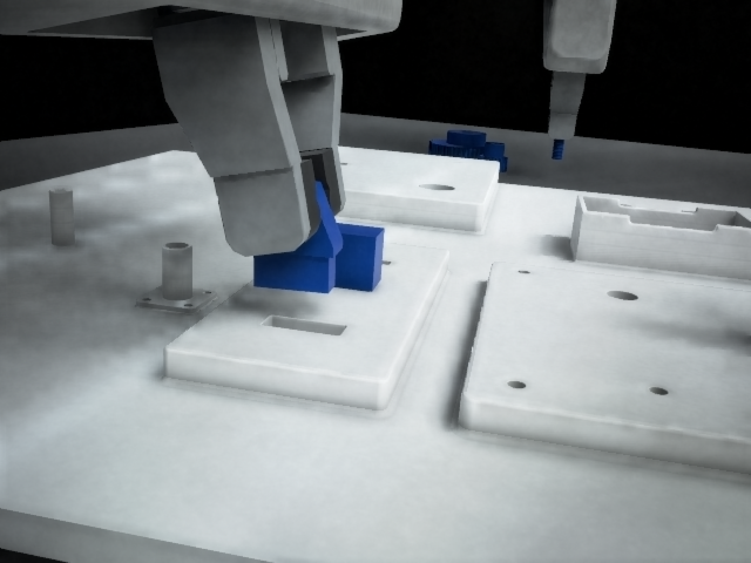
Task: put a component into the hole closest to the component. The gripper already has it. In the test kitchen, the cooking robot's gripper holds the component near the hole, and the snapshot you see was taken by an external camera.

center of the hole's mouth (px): (304, 324)
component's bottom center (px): (294, 286)
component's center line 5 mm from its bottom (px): (294, 266)
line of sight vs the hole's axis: 70°
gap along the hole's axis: 8.3 mm
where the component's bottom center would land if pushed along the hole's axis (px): (293, 317)
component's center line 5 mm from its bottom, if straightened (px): (295, 266)
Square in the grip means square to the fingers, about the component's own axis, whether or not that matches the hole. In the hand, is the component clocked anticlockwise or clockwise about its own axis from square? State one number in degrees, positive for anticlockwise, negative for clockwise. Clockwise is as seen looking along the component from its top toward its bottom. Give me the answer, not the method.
1
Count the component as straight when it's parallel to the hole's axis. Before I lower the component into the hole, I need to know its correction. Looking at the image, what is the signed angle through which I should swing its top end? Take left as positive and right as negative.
-2°
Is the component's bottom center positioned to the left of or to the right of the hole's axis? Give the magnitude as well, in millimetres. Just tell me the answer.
left, 2.7 mm
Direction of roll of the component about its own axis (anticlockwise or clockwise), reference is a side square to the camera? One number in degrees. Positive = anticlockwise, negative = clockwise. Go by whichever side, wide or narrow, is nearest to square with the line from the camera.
-16
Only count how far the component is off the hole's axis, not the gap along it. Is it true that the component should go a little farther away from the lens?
No
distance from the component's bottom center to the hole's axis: 5.2 mm
